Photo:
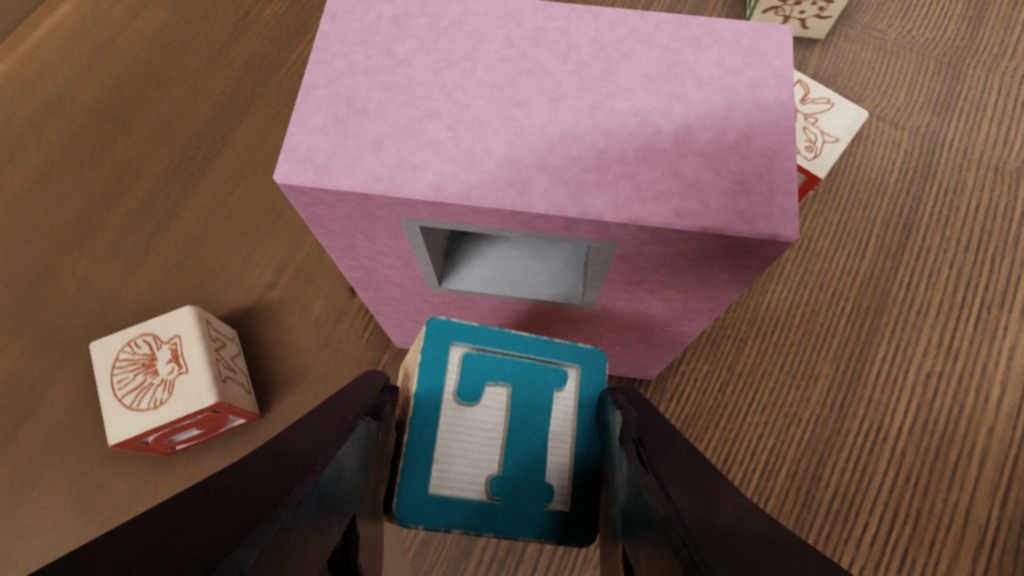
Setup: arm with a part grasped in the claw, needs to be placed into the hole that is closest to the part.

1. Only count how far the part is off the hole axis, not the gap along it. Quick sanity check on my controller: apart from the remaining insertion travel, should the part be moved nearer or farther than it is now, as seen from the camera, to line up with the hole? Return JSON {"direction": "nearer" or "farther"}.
{"direction": "farther"}
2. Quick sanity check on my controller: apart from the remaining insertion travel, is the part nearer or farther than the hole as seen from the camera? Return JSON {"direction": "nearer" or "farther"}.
{"direction": "nearer"}
